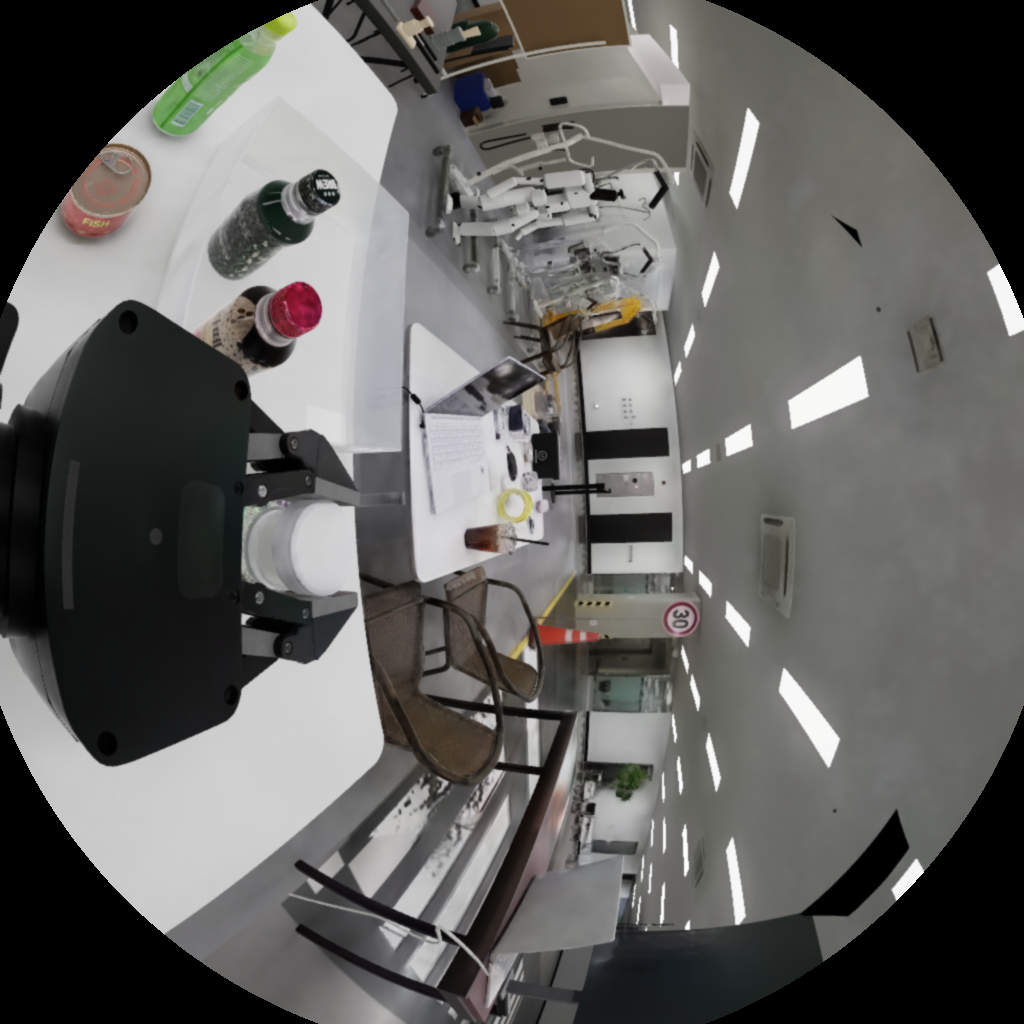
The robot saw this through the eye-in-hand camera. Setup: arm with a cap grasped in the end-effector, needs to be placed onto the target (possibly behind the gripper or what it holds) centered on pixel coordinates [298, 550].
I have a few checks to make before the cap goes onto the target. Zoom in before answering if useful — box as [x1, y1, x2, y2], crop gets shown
[180, 410, 380, 610]
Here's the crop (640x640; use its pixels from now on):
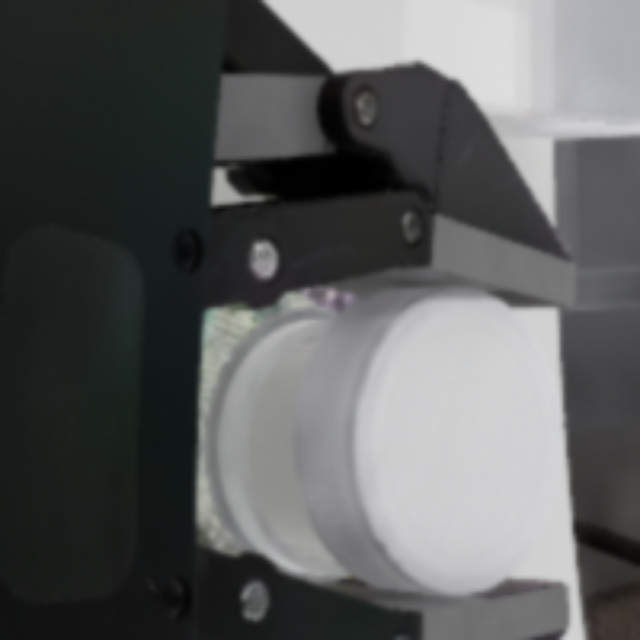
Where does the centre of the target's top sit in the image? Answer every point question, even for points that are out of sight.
x=380, y=450
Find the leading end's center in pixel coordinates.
x=407, y=439
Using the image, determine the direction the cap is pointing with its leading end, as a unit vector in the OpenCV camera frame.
[-0.96, 0.03, 0.28]
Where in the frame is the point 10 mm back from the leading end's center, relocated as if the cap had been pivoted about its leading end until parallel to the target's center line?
x=459, y=441
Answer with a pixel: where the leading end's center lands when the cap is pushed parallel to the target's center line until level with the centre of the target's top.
x=324, y=436
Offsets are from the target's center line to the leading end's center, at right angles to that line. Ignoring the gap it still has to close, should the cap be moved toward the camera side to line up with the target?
No
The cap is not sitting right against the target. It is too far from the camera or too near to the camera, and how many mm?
Too near to the camera, by 10.8 mm.
